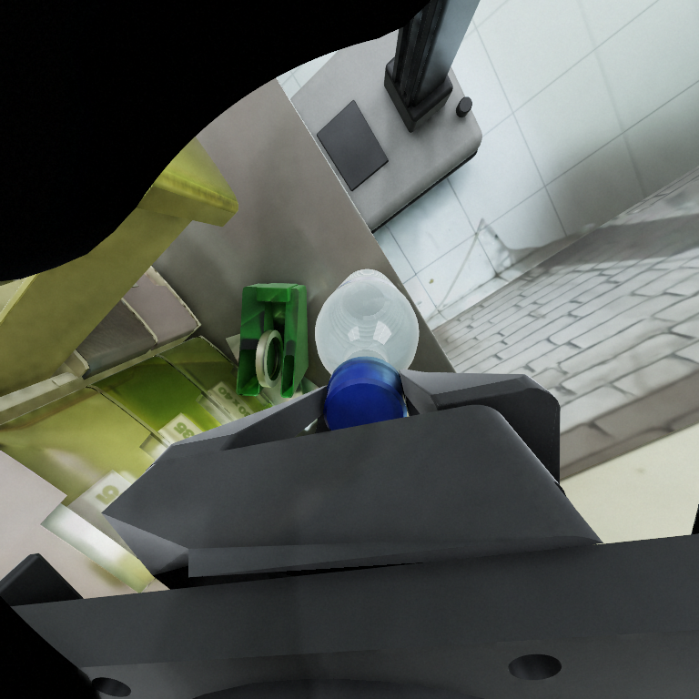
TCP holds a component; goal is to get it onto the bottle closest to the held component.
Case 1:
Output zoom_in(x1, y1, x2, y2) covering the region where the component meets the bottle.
zoom_in(290, 320, 420, 450)
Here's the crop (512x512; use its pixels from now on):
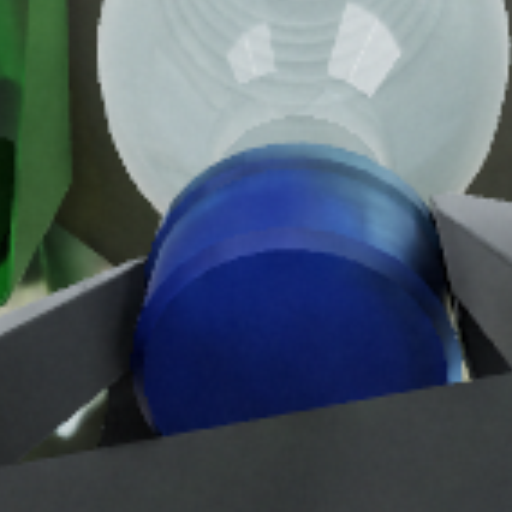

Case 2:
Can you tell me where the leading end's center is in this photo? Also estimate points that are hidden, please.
(298, 280)

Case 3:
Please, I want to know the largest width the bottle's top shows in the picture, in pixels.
179 px

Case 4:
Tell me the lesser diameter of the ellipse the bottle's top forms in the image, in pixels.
163 px

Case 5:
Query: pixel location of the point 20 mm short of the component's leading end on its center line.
(294, 383)

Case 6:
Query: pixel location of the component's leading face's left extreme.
(148, 276)

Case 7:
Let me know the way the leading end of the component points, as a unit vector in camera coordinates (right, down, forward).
[0.08, -0.37, 0.93]

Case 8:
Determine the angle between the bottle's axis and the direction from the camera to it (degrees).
24 deg

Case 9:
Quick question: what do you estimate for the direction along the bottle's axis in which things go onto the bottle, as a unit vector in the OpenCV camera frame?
[0.06, -0.33, 0.94]

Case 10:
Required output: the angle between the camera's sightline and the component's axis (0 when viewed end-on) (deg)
31 deg

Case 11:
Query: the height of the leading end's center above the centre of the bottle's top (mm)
30 mm

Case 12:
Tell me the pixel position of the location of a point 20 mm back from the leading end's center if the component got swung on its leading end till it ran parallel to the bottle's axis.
(297, 378)

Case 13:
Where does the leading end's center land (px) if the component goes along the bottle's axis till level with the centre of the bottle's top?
(299, 180)

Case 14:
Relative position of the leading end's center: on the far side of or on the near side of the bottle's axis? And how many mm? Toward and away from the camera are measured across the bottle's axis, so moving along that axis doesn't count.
Near side, 3 mm

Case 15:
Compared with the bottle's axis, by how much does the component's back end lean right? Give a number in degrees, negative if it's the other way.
-1
